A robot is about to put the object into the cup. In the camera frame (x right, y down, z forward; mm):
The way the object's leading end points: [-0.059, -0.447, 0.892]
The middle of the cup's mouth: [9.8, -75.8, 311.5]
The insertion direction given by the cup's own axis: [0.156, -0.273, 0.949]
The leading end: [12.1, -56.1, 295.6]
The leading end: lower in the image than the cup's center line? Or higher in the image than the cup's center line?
lower
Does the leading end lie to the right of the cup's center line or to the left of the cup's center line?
right
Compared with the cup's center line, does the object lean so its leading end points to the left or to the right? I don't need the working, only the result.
left
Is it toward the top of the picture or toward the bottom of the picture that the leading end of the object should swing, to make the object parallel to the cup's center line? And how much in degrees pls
11° down
